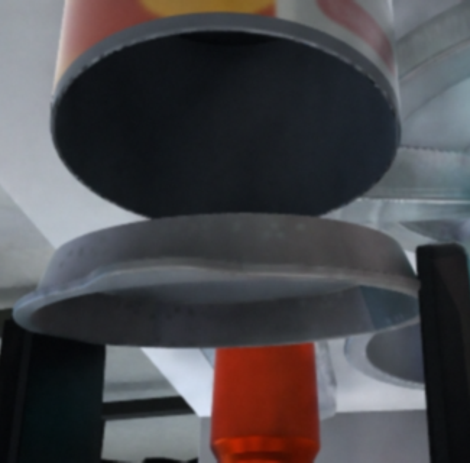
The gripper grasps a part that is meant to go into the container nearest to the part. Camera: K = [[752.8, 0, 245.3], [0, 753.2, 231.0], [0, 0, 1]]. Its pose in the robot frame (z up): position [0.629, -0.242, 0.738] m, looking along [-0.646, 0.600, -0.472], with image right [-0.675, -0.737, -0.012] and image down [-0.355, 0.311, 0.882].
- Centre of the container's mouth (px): (226,149)
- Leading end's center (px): (227,264)
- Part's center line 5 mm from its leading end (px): (228,294)
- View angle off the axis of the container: 56 degrees
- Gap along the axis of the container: 24 mm
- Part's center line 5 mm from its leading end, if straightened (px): (227,292)
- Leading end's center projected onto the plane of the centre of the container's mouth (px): (231,140)
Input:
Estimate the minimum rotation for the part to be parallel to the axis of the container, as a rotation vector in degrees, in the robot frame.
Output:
[6, 11, 0]
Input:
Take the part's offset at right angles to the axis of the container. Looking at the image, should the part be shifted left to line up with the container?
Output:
Yes
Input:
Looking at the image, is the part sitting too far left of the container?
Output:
No
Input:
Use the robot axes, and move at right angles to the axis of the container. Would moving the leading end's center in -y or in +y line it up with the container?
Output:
+y
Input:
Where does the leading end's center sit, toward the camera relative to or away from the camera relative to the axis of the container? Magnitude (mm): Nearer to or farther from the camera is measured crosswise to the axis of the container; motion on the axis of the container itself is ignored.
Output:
3 mm toward
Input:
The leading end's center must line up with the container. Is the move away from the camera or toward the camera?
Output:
Away
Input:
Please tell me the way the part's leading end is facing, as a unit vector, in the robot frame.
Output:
[0.18, -0.11, -0.98]
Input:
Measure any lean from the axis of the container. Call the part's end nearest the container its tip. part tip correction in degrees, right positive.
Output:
3
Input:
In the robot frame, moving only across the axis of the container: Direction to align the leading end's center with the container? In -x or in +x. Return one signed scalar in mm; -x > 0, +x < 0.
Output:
1
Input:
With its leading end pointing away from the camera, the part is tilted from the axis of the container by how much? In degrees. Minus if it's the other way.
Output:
-12
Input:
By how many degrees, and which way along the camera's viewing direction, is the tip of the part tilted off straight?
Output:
12° toward the camera
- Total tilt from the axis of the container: 12 degrees
